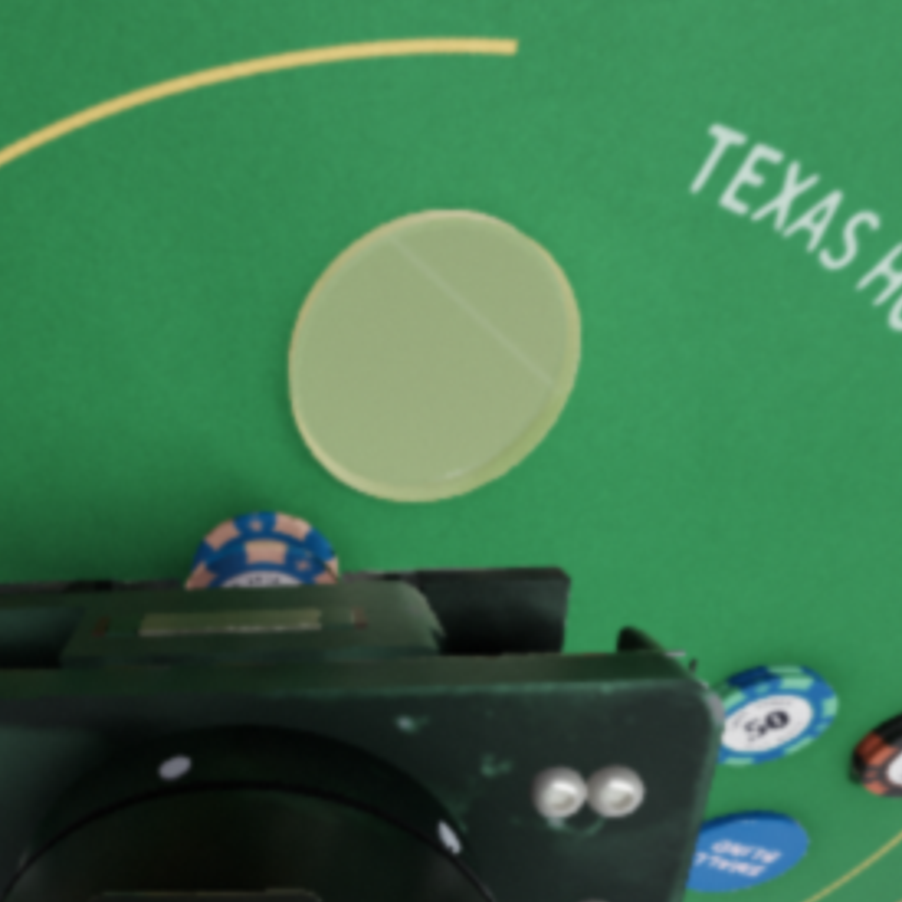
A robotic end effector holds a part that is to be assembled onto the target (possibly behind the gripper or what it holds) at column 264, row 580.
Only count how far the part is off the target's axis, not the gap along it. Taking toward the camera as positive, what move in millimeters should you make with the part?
-3.2 mm
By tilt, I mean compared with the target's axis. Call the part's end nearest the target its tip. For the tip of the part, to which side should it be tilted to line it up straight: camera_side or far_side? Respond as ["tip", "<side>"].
["tip", "far_side"]
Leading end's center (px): (263, 601)
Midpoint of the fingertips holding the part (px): (263, 603)
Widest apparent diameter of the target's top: 146 px
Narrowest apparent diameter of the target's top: 119 px
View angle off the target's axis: 36°
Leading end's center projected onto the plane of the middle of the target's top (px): (263, 570)
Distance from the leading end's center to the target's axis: 3.3 mm
